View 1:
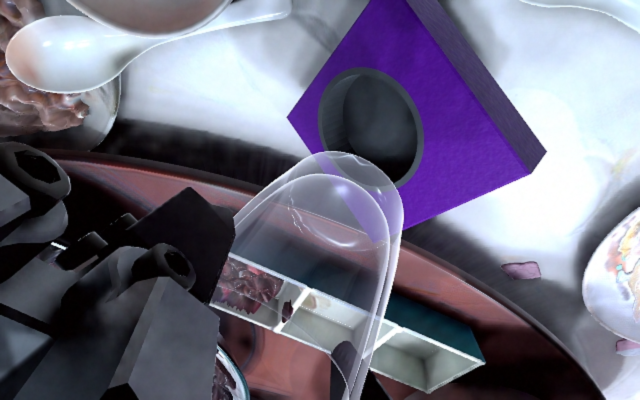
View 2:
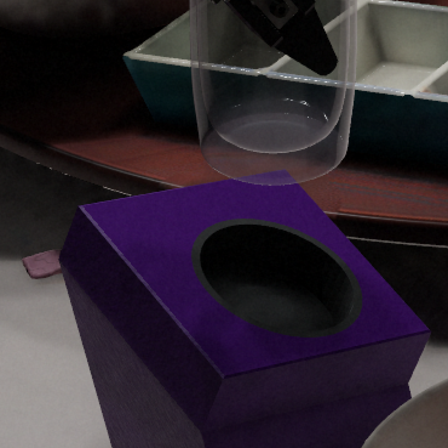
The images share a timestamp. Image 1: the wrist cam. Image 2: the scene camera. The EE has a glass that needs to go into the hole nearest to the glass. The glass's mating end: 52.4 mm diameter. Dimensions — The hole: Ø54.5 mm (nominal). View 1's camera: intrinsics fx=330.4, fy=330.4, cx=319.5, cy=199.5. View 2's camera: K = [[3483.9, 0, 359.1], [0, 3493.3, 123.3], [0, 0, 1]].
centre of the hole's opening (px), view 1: [364, 134]
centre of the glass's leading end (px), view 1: [342, 205]
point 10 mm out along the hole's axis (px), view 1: [352, 140]
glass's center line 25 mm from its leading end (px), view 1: [318, 245]
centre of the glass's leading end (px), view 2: [274, 148]
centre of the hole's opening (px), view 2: [277, 277]
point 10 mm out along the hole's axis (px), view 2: [286, 254]
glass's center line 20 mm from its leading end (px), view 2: [273, 96]
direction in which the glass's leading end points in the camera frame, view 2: [-0.01, 0.86, 0.50]
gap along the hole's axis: 38.3 mm
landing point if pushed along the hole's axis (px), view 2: [238, 236]
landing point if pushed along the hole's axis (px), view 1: [392, 170]
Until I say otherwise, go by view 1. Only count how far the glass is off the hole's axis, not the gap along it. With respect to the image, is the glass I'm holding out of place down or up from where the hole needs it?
down
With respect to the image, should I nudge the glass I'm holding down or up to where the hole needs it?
up
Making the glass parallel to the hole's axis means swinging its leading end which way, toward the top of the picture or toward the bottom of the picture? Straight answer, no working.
down
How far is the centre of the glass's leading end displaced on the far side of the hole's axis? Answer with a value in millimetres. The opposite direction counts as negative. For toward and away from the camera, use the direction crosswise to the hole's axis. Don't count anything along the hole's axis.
-3.3
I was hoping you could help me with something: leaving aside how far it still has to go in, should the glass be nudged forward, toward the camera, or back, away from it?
back
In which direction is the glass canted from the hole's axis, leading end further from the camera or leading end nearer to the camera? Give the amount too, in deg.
14° further
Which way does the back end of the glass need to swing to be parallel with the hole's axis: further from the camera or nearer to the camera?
further
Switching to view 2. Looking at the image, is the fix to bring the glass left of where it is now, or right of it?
The fix is to bring it right.
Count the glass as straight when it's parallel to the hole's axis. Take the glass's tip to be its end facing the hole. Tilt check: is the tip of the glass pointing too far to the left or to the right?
right
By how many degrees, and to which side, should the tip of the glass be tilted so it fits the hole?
19° to the left
